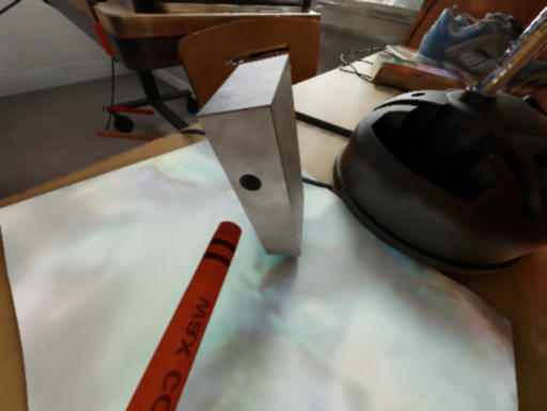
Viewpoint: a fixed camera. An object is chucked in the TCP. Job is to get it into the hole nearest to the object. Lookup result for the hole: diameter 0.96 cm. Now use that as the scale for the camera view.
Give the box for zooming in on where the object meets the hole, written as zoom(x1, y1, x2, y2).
zoom(100, 90, 360, 350)
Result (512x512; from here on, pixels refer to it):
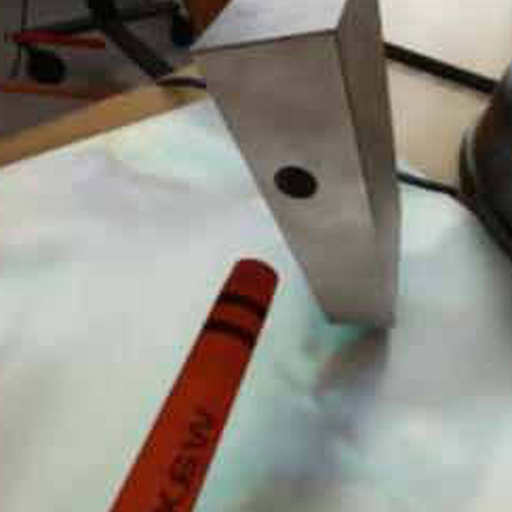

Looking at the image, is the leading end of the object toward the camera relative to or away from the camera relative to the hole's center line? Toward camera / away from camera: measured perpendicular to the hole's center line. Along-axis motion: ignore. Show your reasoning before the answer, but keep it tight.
Leading end at (257, 271), hole at (295, 183)
Gap along the axis ≈ 25.0 mm
Pushed straight in, it lands at (292, 169)
Its miss has a component of 11.4 px toward the camera
Scale that way ≈ 3.29 px/mm
Offset = 11.4 / 3.29 = 3.5 mm
Answer: Toward

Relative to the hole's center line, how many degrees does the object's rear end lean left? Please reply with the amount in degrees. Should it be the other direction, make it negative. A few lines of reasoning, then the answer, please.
Leading end at (257, 271)
30 mm back along its center line: (162, 488)
If it were straight, that would be at (182, 493)
The difference has a component of 20.0 px left
At about 9.16 px/mm, that's 20.0 / 9.16 = 2.2 mm
Its rear end leans asin(2.2 / 30) = 4° that way, so its leading end points right
Answer: +4

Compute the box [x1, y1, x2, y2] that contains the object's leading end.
[235, 256, 280, 285]

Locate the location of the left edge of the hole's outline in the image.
(274, 175)

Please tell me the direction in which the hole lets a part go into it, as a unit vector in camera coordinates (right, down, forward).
[0.14, -0.77, 0.62]

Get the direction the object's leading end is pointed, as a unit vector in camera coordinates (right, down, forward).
[0.20, -0.72, 0.67]
